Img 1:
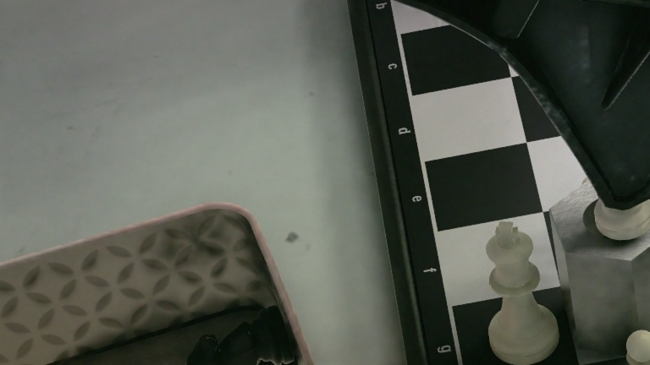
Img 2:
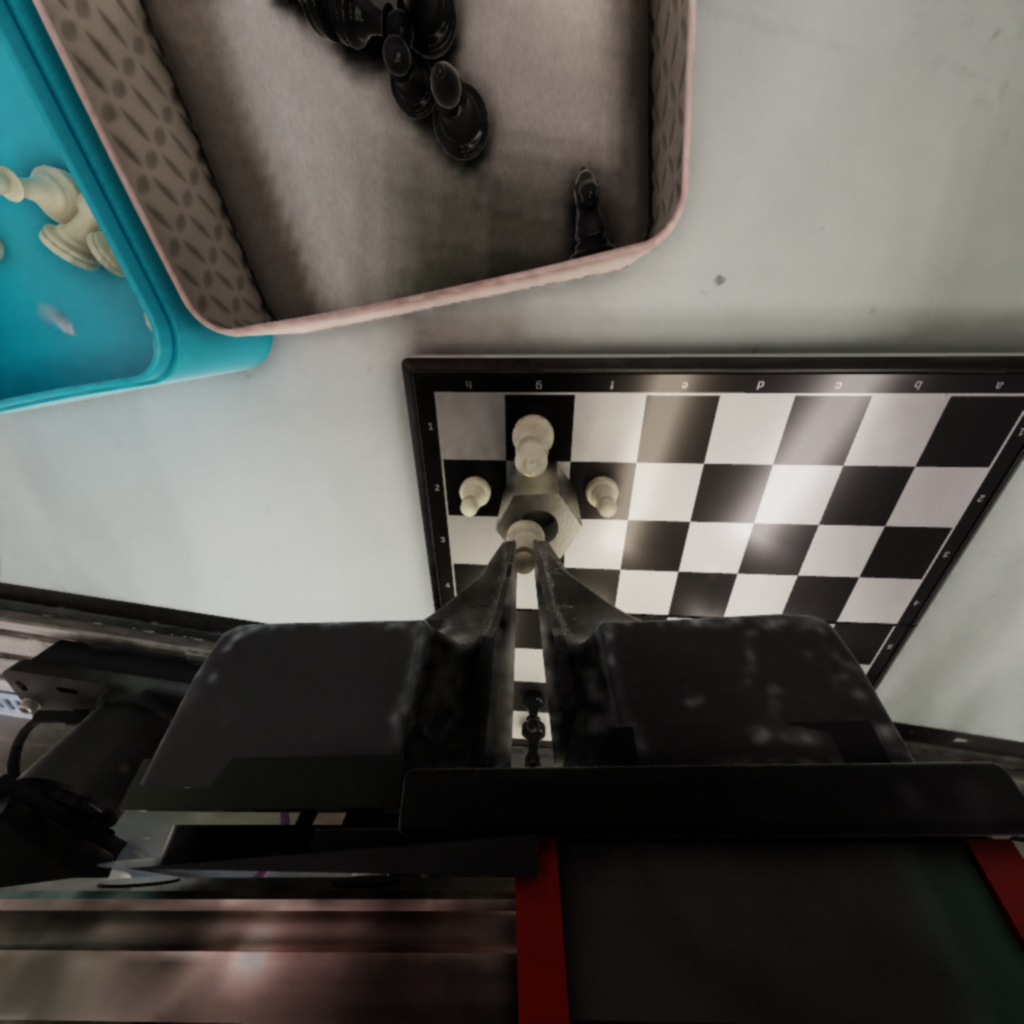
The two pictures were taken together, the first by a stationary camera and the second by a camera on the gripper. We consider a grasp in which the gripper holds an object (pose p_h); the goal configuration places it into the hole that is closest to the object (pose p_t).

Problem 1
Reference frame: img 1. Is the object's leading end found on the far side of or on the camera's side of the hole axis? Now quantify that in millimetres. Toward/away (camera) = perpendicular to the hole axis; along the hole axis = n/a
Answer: 4.9 mm to the camera's side
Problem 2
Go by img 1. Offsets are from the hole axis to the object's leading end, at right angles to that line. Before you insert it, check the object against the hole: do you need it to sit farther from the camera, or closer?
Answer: Farther
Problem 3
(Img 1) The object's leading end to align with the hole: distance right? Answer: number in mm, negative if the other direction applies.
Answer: -3.0
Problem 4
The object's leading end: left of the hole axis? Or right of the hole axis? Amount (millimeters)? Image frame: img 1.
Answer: 3.0 mm right
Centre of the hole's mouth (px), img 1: (613, 216)
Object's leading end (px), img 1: (625, 220)
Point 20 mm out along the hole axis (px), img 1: (606, 162)
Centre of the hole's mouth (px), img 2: (538, 528)
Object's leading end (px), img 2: (525, 536)
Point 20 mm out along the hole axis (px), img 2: (537, 554)
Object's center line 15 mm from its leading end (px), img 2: (524, 555)
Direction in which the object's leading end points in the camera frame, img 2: [0.07, -0.44, 0.90]
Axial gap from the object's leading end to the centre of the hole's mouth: 2.7 mm
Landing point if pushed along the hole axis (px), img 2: (526, 532)
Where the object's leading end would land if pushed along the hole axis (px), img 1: (626, 227)
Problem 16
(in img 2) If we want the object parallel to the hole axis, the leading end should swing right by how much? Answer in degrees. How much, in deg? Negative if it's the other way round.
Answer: 0
